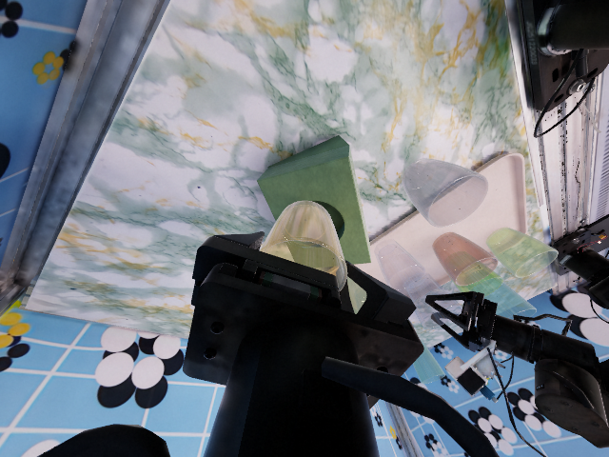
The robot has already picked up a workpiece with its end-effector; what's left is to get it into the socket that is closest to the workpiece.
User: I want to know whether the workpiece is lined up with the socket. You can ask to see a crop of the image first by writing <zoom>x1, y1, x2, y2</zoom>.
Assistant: <zoom>260, 160, 390, 290</zoom>
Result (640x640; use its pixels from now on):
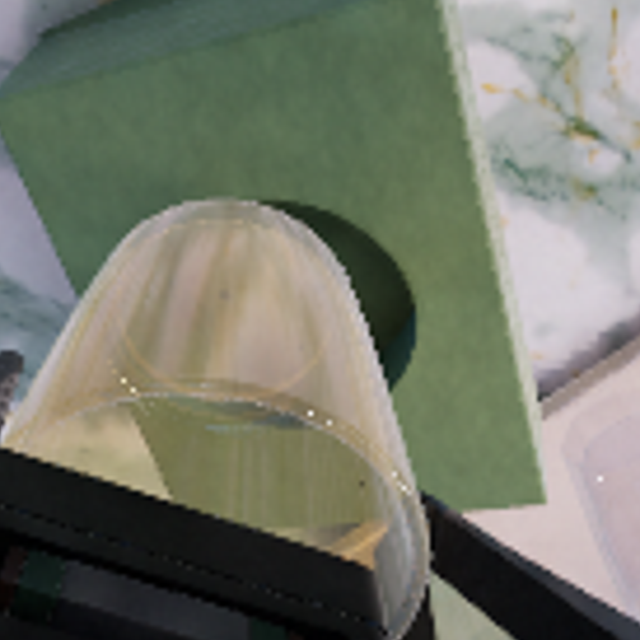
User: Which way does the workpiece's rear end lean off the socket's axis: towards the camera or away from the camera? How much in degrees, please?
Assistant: towards, 4°
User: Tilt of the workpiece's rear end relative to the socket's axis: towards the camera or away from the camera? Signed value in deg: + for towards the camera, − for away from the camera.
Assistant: 4
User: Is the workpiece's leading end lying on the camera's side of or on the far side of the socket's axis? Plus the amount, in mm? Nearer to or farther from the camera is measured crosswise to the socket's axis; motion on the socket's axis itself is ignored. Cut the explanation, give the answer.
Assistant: camera's side, 9.9 mm
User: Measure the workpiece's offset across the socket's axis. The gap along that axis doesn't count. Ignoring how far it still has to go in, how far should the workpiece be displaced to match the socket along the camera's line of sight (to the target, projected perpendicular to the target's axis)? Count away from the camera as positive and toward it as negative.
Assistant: +9.9 mm
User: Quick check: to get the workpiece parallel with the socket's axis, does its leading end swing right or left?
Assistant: right
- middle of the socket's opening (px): (276, 322)
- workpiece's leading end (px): (225, 306)
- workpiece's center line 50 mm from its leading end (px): (210, 453)
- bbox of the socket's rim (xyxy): [142, 200, 417, 427]
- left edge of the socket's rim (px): (144, 283)
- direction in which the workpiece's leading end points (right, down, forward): [0.06, -0.56, 0.82]
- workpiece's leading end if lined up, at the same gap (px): (268, 355)
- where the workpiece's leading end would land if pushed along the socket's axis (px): (235, 274)
